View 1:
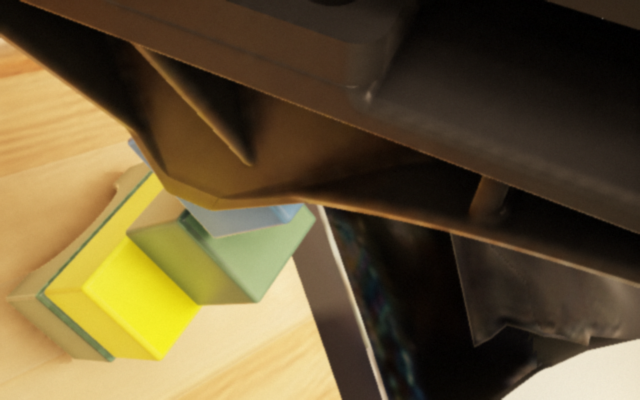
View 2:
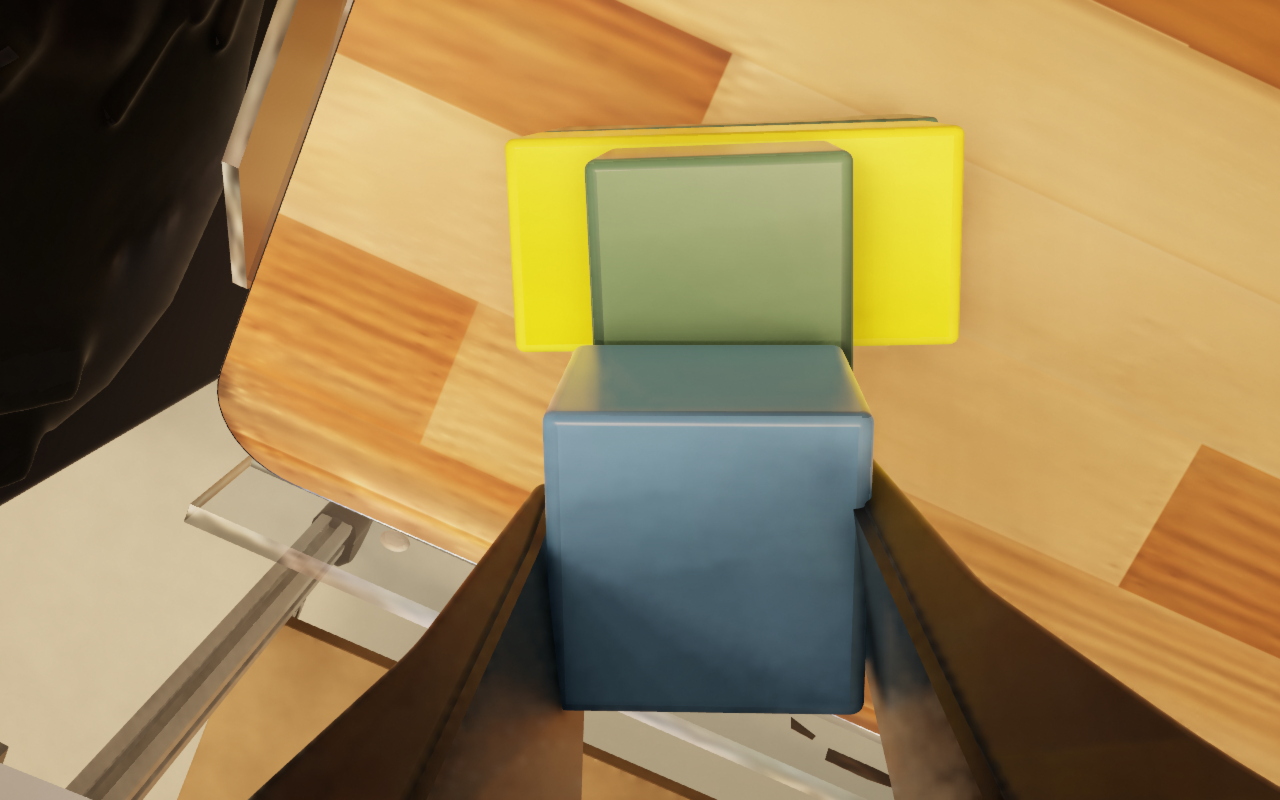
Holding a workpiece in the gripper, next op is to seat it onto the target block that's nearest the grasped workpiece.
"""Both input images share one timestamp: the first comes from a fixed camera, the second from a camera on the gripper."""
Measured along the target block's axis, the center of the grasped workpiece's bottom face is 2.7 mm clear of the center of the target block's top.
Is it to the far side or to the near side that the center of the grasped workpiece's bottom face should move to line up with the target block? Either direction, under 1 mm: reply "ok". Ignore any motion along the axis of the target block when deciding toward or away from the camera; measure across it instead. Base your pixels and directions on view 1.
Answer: far side

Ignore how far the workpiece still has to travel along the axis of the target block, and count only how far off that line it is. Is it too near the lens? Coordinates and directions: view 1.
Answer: Yes

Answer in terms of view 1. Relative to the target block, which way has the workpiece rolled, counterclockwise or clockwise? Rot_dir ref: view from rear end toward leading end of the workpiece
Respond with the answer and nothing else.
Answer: clockwise

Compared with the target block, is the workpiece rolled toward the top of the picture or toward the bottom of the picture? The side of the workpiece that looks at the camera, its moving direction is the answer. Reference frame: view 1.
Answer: up

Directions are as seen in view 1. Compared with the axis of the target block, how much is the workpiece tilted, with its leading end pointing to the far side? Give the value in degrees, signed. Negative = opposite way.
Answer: 1.0

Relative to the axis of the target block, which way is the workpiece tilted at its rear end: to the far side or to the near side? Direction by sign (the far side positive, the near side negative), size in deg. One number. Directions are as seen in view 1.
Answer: -1.0
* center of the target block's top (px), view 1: (254, 219)
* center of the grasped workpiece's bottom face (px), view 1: (209, 150)
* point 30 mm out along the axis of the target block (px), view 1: (335, 201)
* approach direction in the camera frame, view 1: [-0.64, 0.14, 0.76]
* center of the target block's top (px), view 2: (720, 289)
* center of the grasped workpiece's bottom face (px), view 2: (707, 470)
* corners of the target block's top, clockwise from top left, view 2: (582, 159), (855, 149), (854, 414), (594, 420)
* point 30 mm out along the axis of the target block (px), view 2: (720, 343)
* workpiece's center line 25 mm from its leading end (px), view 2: (707, 554)
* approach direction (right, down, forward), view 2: [0.06, -0.24, 0.97]
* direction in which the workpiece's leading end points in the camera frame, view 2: [0.05, -0.26, 0.96]
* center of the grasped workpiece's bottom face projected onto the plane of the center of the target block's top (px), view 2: (707, 463)
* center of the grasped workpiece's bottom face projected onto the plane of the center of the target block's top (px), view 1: (203, 153)
